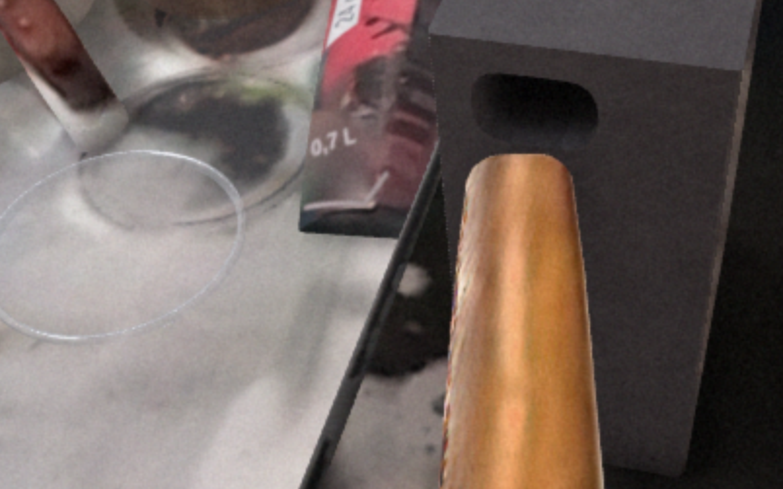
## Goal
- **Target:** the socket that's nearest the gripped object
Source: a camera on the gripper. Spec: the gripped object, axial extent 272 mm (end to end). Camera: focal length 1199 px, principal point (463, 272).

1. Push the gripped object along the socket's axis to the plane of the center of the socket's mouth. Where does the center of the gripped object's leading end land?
(549, 93)
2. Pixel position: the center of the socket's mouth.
(533, 112)
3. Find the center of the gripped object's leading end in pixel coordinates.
(519, 178)
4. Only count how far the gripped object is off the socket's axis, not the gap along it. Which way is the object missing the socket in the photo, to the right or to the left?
It's missing it to the right.
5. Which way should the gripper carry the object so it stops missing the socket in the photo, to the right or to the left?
It should carry it to the left.
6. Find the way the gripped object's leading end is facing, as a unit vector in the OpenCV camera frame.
[0.03, -0.77, 0.64]
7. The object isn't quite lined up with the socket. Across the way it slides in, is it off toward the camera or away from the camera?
toward
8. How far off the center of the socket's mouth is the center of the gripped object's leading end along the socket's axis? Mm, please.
14.1 mm
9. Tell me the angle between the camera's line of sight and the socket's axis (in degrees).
42 degrees
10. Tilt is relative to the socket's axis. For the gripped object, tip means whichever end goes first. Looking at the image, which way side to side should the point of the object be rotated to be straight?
Right
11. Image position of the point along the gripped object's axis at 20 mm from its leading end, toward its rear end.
(520, 333)
